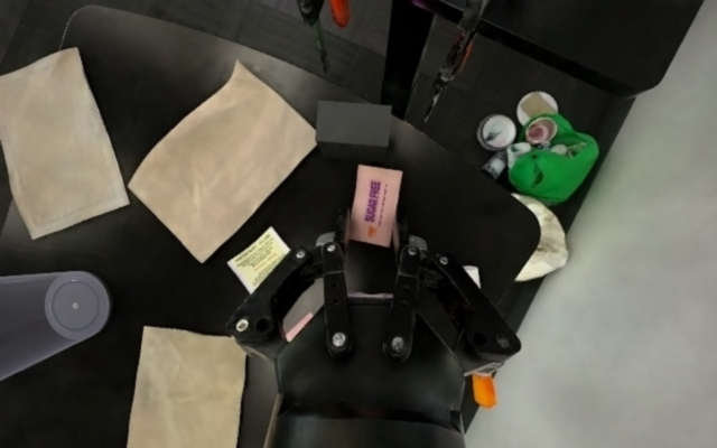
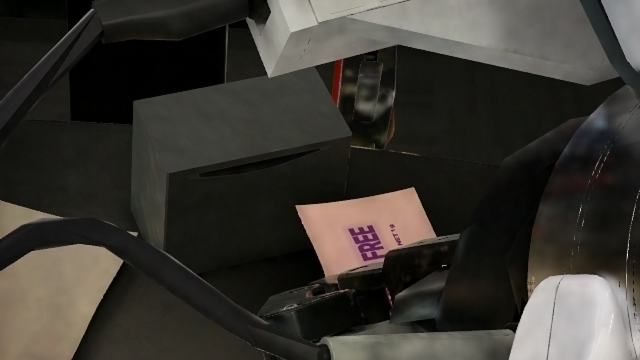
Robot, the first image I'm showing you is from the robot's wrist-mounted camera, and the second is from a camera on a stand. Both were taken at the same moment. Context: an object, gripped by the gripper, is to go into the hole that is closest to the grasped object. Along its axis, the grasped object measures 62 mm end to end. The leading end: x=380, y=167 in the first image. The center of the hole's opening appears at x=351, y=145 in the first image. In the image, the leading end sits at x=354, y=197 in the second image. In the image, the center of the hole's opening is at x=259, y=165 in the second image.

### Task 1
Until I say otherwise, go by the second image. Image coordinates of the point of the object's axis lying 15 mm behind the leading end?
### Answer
x=370, y=235
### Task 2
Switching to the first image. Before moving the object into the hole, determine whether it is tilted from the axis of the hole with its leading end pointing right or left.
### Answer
right
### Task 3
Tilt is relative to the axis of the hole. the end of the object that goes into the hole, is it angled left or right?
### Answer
right
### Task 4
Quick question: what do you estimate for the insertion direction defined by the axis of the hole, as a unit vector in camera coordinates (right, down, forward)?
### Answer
[0.09, -1.00, 0.00]
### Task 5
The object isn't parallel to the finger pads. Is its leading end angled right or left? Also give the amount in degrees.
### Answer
7° right
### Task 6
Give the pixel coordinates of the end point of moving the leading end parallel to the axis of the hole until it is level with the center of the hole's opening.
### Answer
x=381, y=150
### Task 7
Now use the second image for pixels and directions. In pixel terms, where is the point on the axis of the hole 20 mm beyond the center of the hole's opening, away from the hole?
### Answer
x=284, y=213
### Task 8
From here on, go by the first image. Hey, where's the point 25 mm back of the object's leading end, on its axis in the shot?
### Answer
x=375, y=198
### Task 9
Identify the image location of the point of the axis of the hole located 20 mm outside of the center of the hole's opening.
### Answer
x=349, y=171
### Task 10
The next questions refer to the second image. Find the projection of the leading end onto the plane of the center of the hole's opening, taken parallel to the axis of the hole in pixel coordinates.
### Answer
x=337, y=165
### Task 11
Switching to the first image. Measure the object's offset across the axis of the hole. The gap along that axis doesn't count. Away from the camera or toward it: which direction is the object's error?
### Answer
Away from the camera.
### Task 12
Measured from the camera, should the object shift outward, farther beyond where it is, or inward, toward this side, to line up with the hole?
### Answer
Inward
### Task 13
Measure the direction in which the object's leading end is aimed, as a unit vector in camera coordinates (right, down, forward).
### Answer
[0.16, -0.99, -0.02]
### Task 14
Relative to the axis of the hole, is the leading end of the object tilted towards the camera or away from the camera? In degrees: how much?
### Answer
1° towards
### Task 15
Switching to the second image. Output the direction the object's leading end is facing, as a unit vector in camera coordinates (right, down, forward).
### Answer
[-0.29, -0.69, 0.66]
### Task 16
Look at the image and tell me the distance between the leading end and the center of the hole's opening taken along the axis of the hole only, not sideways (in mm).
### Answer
13.6
